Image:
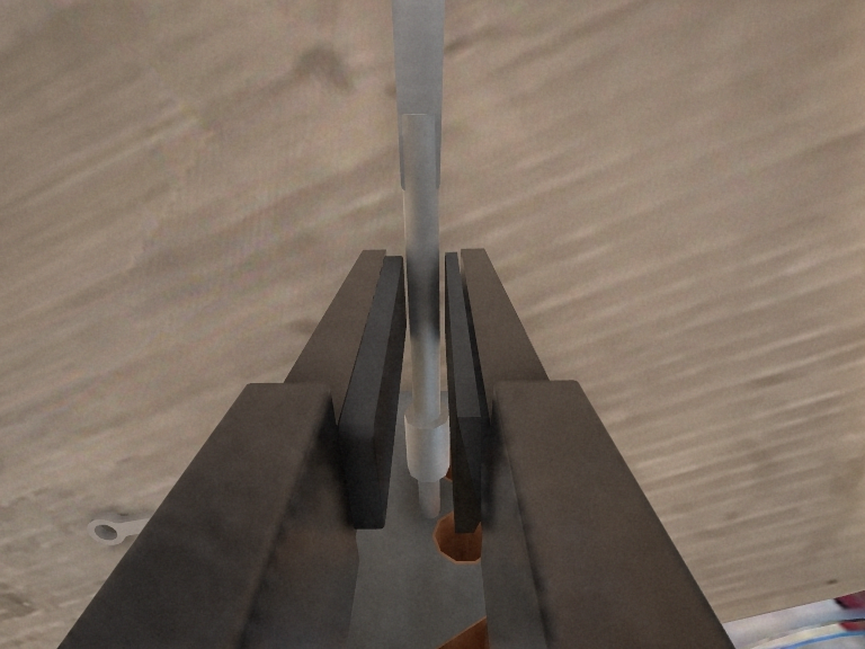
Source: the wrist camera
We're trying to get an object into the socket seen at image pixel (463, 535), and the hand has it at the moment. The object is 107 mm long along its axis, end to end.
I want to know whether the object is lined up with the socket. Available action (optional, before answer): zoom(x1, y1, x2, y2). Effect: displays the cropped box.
zoom(280, 370, 530, 620)
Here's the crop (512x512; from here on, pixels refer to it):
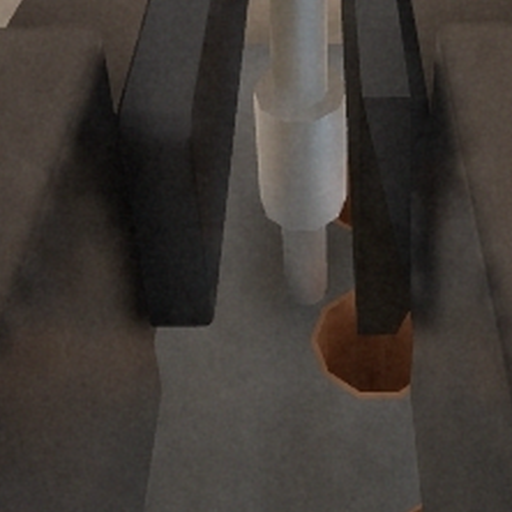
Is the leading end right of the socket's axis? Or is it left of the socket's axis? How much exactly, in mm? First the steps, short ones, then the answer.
Leading end at [305, 287], socket at [375, 340]
Gap along the axis ≈ 1.4 mm
Pushed straight in, it lands at [305, 296]
Its miss has a component of 69.9 px left
Scale that way ≈ 8.84 px/mm
Offset = 69.9 / 8.84 = 7.9 mm
So: left, 7.9 mm
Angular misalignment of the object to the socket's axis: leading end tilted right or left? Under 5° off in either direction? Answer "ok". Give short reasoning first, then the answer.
Leading end at [305, 287]
30 mm back along its center line: [301, 90]
If it were straight, that would be at [303, 70]
The difference has a component of 1.1 px left
At about 10.01 px/mm, that's 1.1 / 10.01 = 0.1 mm
Its back end leans asin(0.1 / 30) = 0° that way
So: ok
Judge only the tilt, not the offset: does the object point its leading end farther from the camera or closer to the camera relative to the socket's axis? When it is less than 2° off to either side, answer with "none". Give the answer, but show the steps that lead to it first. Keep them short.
Leading end at [305, 287]
30 mm back along its center line: [301, 90]
If it were straight, that would be at [303, 70]
The difference has a component of 18.8 px closer to the camera
At about 5.95 px/mm, that's 18.8 / 5.95 = 3.2 mm
Its back end leans asin(3.2 / 30) = 6° that way, so its leading end points farther from the camera
So: farther
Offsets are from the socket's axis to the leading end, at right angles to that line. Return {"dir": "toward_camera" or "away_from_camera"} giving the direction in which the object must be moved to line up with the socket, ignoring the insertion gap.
{"dir": "toward_camera"}
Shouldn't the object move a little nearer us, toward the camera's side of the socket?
Yes
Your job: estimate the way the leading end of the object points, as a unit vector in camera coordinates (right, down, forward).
[0.01, 0.87, 0.50]
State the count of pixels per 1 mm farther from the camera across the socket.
7.9
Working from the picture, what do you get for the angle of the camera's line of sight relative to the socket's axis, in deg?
39°
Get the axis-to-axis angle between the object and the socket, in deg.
6°
